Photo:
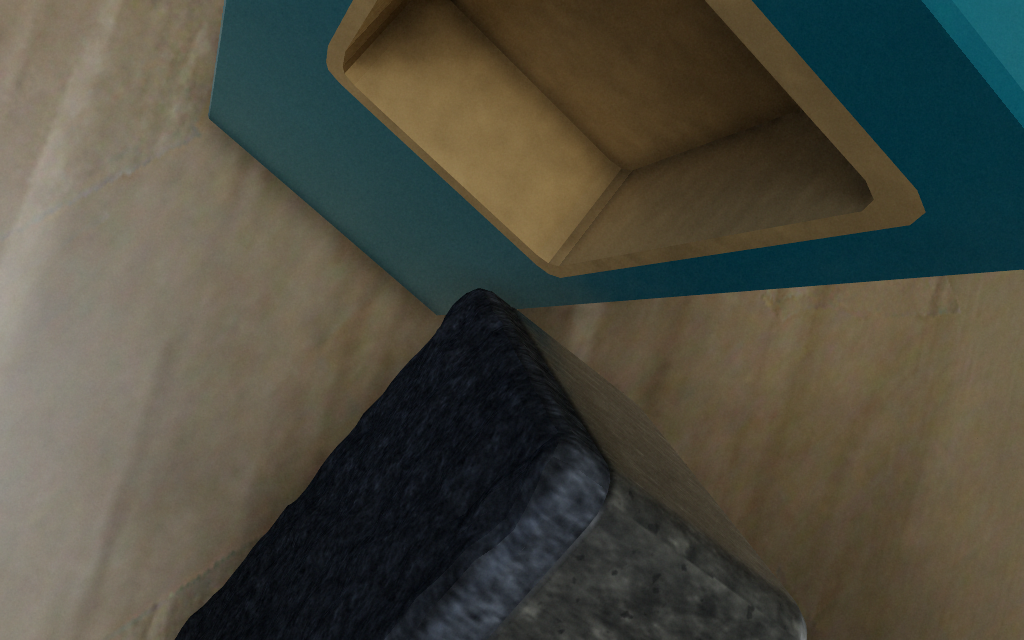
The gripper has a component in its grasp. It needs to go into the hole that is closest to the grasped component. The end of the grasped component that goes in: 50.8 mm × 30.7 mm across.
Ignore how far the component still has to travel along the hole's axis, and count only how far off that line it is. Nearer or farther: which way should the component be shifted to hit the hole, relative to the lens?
Nearer
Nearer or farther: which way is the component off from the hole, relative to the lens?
Farther
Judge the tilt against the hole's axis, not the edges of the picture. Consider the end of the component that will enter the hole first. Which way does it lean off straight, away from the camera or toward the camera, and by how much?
Toward the camera, 21°
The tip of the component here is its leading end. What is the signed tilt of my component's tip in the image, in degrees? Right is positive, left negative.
3°
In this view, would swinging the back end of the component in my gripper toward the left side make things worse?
Yes
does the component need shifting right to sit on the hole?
no
